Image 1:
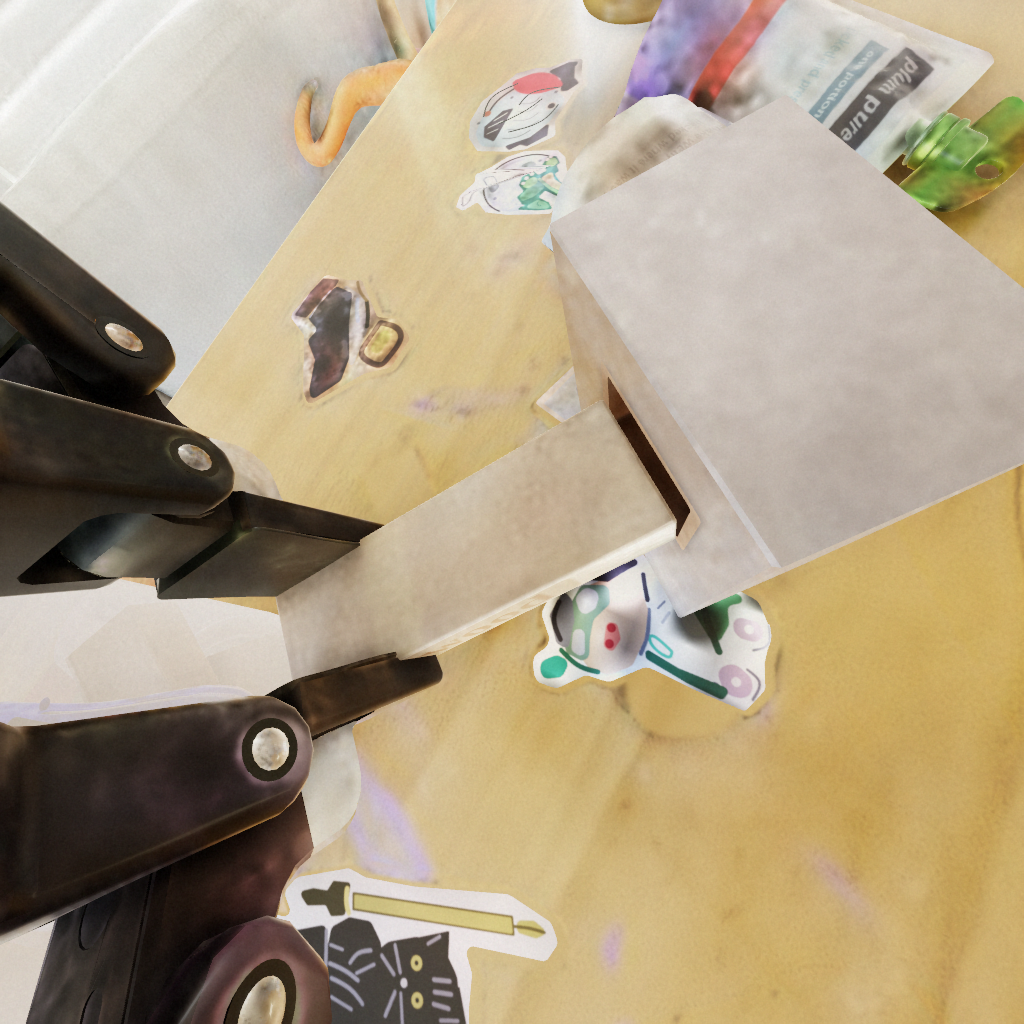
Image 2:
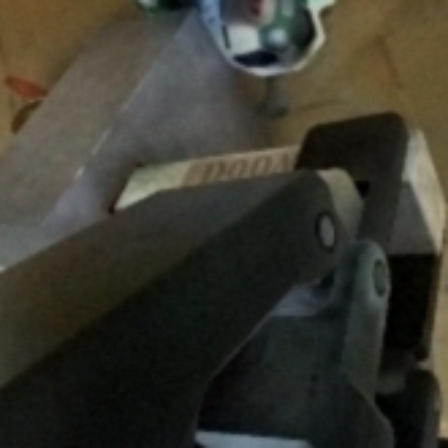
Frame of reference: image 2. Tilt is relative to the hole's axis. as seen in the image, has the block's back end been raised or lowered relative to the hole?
it's been raised.

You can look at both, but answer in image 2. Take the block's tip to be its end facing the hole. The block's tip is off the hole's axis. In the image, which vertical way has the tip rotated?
Down

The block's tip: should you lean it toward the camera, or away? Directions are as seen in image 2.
away

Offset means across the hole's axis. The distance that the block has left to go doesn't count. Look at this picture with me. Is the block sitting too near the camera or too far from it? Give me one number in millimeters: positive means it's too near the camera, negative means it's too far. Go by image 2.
+2.5 mm

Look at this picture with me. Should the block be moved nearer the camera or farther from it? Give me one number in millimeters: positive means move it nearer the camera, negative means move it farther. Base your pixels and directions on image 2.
-2.5 mm

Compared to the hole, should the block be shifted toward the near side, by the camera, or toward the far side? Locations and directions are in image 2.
Toward the far side, 2.5 mm.
